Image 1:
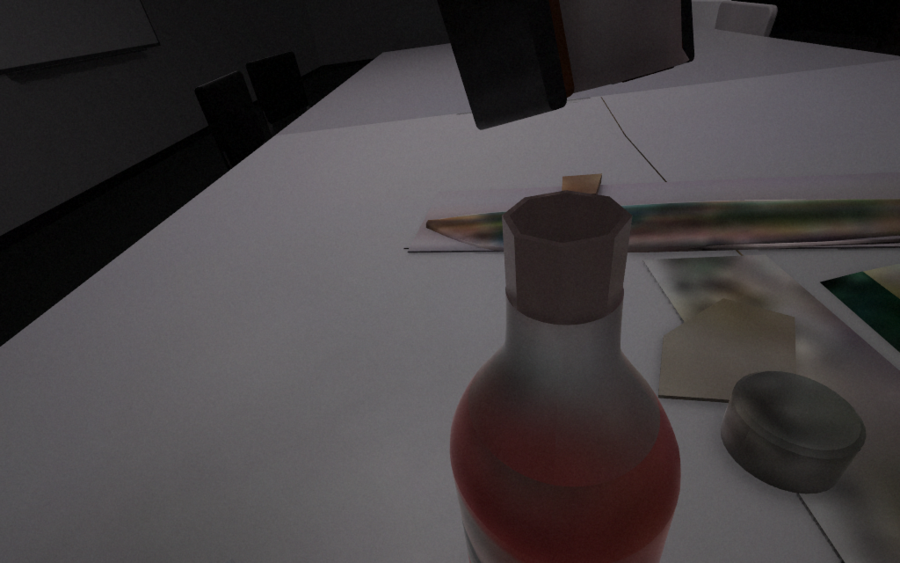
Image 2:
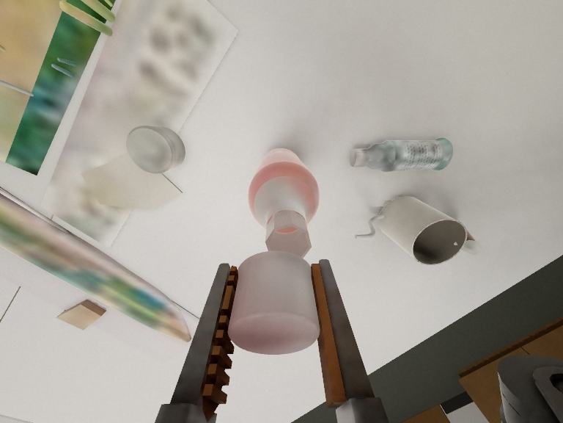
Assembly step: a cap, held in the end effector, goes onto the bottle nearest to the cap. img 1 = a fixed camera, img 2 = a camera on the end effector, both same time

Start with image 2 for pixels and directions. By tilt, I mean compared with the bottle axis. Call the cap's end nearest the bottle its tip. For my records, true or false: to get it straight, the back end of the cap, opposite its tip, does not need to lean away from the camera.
True
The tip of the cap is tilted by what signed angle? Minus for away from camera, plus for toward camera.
+12°
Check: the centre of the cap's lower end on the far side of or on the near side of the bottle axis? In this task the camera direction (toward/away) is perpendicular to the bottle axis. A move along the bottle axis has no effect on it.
far side
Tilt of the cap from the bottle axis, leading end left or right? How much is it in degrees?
1 degree right
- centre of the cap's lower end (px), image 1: [586, 84]
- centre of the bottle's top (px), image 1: [564, 215]
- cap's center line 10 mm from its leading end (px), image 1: [579, 20]
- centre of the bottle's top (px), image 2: [288, 244]
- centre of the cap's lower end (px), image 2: [275, 277]
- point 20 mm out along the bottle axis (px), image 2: [291, 270]
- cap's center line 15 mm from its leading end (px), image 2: [274, 314]
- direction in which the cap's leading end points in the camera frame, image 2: [-0.01, -0.57, 0.82]
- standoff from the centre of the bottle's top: 22 mm
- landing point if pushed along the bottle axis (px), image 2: [275, 247]
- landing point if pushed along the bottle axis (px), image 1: [580, 200]
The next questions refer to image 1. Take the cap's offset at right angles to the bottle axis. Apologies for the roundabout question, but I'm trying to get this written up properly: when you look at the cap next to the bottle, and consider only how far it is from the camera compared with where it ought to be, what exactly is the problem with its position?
It's too far from the camera
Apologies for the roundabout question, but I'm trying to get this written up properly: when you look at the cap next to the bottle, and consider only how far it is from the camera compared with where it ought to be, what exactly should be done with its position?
Move it closer to the camera
